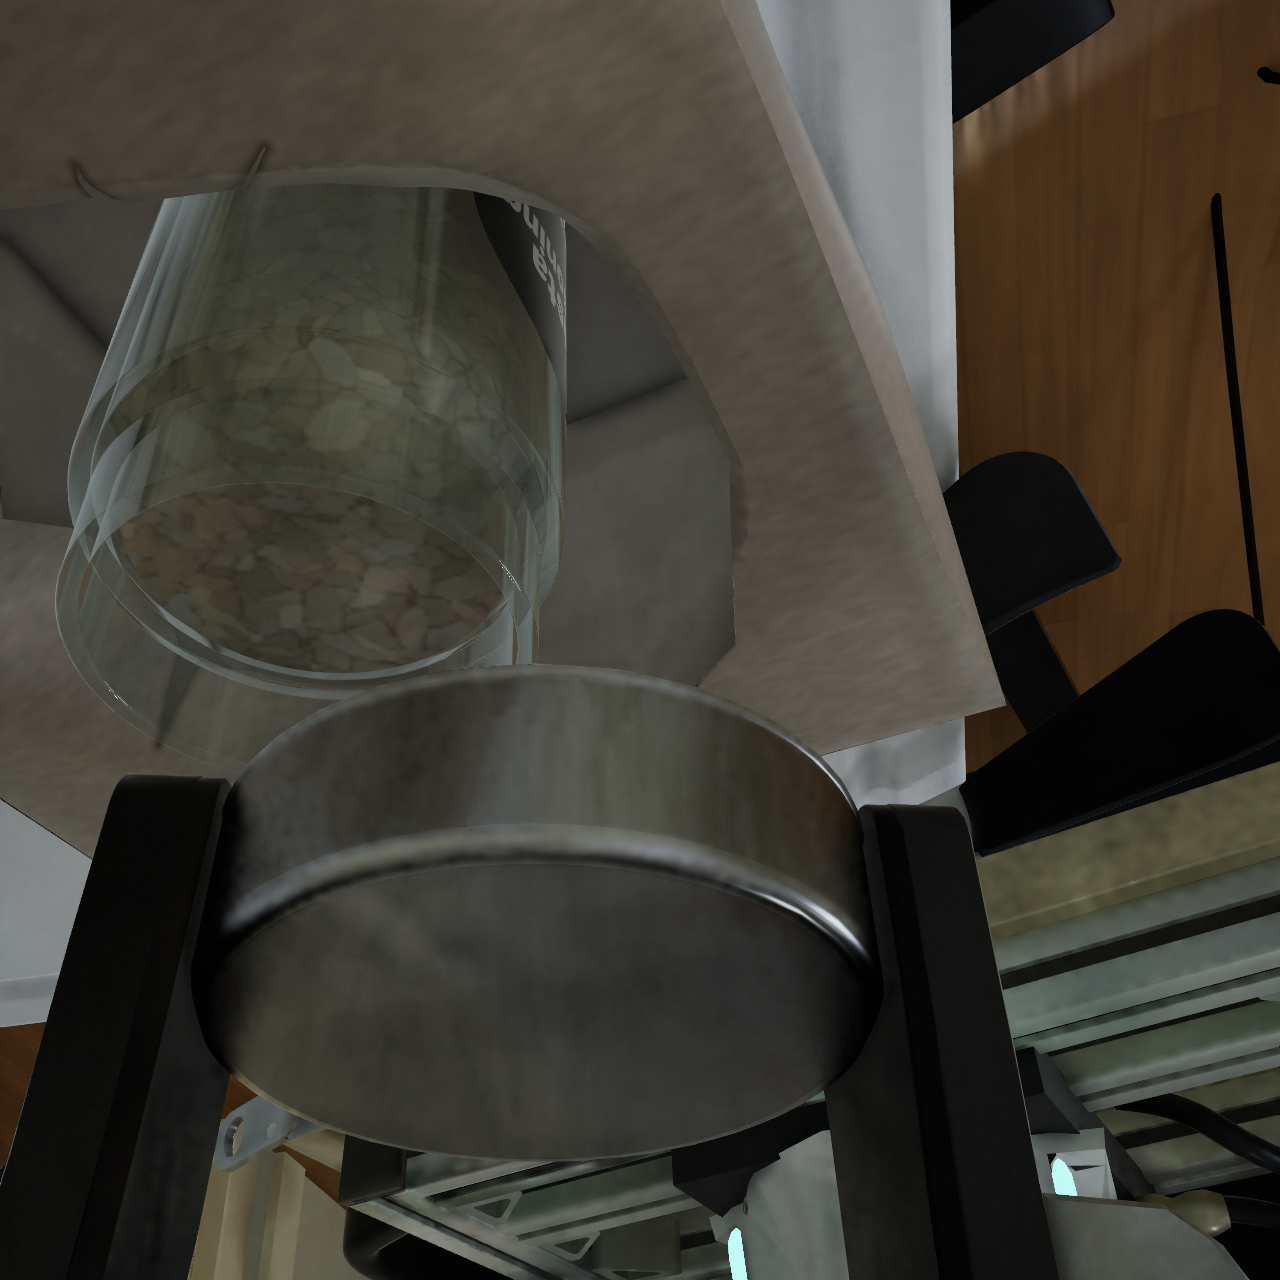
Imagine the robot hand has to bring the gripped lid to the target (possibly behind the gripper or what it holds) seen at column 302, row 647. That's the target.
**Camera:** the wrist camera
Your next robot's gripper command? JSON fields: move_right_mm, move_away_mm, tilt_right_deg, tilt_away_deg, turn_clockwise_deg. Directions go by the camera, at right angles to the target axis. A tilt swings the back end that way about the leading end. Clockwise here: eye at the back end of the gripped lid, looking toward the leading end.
{"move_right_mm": -19.6, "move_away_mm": 5.3, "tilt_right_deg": 1, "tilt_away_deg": -1, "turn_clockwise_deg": 0}
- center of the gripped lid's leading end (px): (544, 865)
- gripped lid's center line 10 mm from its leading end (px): (541, 995)
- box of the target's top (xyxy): [53, 467, 540, 787]
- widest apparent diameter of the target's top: 488 px
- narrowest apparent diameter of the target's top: 313 px
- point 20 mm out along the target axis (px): (267, 852)
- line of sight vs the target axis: 49°
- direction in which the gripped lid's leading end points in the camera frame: [-0.02, -0.75, 0.66]
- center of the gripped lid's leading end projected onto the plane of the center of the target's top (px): (547, 626)
